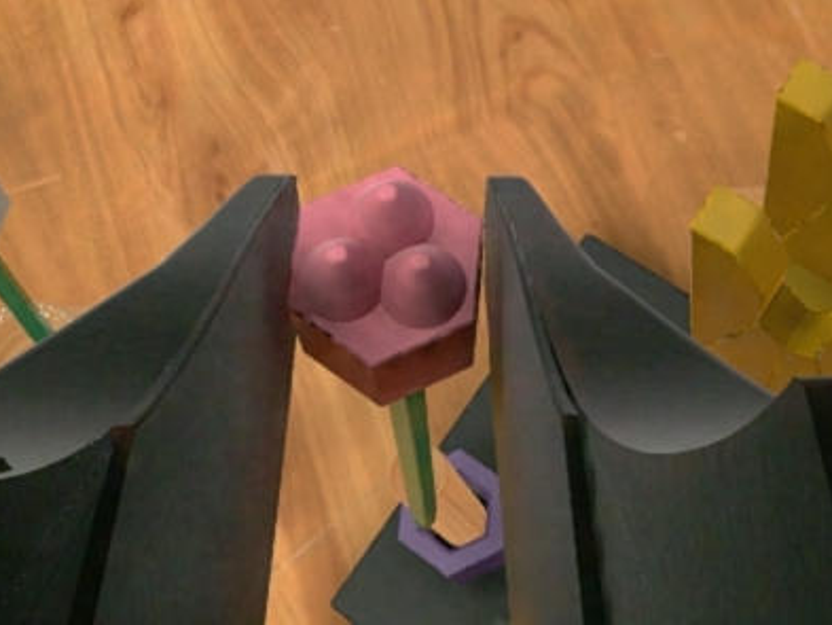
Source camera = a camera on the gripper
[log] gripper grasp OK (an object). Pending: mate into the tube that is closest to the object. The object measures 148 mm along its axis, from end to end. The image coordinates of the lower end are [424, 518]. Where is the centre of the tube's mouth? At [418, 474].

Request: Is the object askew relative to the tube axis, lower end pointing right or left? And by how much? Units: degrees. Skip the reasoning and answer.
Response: left, 7°
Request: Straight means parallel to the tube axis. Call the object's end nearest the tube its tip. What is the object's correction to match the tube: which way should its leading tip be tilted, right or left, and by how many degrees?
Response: Right, 7 degrees
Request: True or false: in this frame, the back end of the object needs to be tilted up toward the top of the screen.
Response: False
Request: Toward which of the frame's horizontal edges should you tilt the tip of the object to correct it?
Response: Toward the top edge
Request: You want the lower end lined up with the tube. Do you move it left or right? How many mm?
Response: left, 1.8 mm
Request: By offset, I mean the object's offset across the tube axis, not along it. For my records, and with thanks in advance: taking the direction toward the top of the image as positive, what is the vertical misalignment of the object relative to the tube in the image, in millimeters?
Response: -8.9 mm
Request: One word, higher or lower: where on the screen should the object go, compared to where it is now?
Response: higher
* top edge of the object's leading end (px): [424, 506]
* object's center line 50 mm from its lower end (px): [416, 462]
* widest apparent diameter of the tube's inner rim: 54 px
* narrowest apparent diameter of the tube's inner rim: 51 px
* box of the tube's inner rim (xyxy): [392, 447, 444, 500]
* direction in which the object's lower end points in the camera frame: [-0.01, 0.46, 0.89]
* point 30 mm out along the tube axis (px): [392, 446]
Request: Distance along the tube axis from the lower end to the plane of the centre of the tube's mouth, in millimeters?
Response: Unclear when looking along the axis: probably 0 to 18 mm. A look from the side would settle it.
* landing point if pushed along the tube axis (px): [426, 519]
